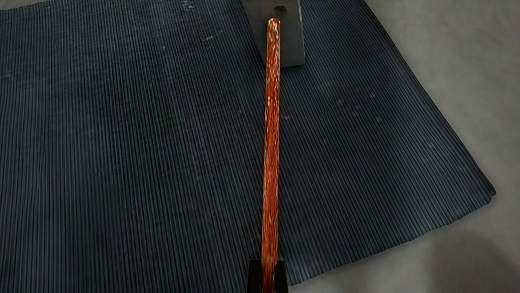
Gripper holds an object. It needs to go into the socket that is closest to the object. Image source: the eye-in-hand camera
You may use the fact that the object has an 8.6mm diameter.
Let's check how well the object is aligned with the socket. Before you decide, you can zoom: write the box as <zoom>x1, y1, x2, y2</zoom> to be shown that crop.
<zoom>210, 0, 310, 100</zoom>
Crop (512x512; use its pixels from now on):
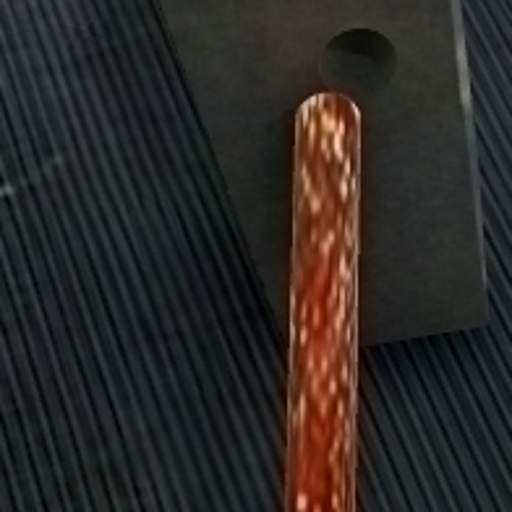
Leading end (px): (327, 115)
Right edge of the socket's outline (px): (397, 62)
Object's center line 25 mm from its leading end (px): (324, 281)
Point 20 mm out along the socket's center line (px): (360, 178)
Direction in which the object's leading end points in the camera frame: [0.03, -0.98, 0.21]
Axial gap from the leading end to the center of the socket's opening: 7.0 mm
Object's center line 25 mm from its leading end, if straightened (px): (328, 262)
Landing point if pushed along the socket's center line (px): (327, 77)

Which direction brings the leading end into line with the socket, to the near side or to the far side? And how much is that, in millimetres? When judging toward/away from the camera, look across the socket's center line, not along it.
1.6 mm to the near side

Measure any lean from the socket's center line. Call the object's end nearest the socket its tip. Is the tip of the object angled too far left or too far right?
Too far right

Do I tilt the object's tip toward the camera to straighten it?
No.

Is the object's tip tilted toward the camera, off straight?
Yes.
